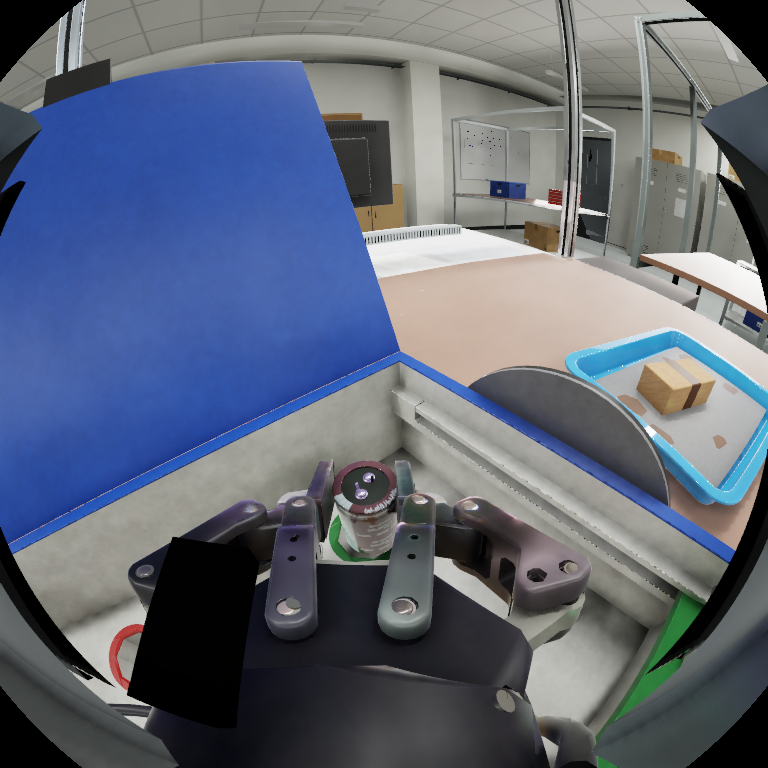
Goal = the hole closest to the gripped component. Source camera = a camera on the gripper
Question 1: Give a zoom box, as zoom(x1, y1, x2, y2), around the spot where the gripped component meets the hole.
zoom(280, 440, 450, 610)
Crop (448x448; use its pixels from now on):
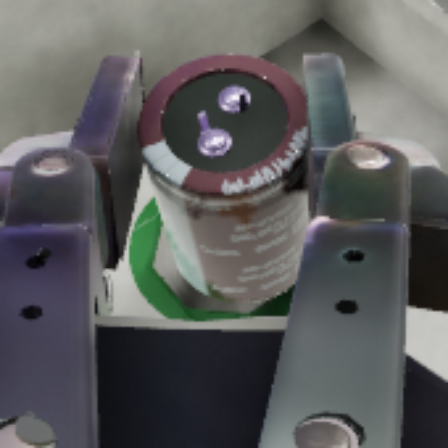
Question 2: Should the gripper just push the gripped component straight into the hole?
No. Tilt the gripped component's back end 2° to the far side, pivoting on its lower end. Move the gripped component 3.7 mm left and 3.7 mm to the far side. Then guide it straight in.
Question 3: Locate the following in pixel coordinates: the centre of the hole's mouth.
[227, 245]
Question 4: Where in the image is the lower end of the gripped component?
[244, 242]
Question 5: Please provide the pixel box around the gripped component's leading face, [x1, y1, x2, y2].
[173, 183, 315, 305]
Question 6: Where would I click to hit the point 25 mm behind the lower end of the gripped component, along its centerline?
[234, 182]
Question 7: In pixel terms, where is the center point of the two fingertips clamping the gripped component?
[230, 111]
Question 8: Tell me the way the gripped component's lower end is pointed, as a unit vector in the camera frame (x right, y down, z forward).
[0.05, 0.80, 0.60]
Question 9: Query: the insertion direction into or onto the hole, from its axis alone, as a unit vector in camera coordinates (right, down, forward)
[0.05, 0.82, 0.57]
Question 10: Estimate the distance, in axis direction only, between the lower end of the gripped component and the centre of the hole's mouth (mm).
6.4
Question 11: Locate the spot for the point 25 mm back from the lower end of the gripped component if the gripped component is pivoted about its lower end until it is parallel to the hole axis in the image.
[233, 177]
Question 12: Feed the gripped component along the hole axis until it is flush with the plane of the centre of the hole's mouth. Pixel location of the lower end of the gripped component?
[246, 256]
